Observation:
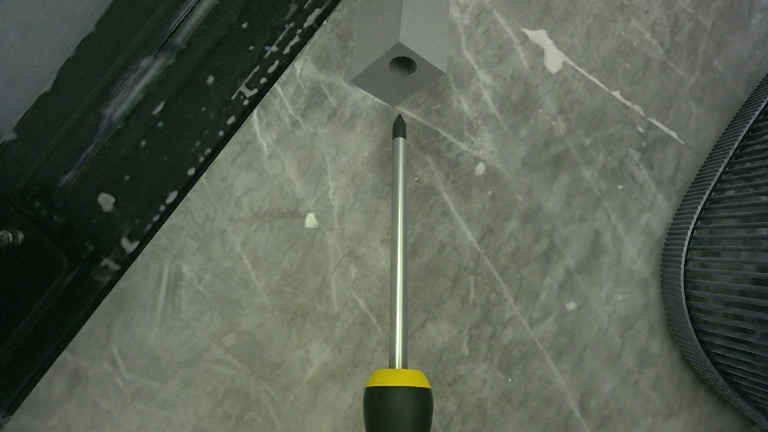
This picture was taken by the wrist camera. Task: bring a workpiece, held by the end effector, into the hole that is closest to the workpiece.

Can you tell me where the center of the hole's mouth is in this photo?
(402, 66)
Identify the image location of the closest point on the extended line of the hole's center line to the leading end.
(399, 104)
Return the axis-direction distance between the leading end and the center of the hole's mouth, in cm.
1.9
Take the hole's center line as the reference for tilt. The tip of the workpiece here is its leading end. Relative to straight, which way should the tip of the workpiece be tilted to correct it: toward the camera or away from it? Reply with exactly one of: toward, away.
toward
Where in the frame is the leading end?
(399, 114)
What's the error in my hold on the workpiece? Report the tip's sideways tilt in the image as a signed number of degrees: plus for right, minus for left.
-4°
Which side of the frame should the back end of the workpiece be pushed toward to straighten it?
Left
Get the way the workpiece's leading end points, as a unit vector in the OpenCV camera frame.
[0.02, -0.90, 0.44]
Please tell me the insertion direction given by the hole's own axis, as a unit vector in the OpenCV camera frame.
[0.09, -0.93, 0.36]
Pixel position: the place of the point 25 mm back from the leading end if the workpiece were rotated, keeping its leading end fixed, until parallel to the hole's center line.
(394, 167)
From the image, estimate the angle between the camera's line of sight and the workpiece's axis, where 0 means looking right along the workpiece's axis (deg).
50
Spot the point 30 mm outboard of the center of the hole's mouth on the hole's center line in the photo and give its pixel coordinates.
(396, 127)
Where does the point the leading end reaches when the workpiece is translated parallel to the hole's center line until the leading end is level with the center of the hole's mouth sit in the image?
(403, 77)
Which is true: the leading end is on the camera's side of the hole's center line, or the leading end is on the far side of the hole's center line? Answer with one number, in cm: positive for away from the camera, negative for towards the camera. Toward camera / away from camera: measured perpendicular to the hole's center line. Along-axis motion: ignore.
+0.7
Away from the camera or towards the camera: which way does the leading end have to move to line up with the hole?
towards
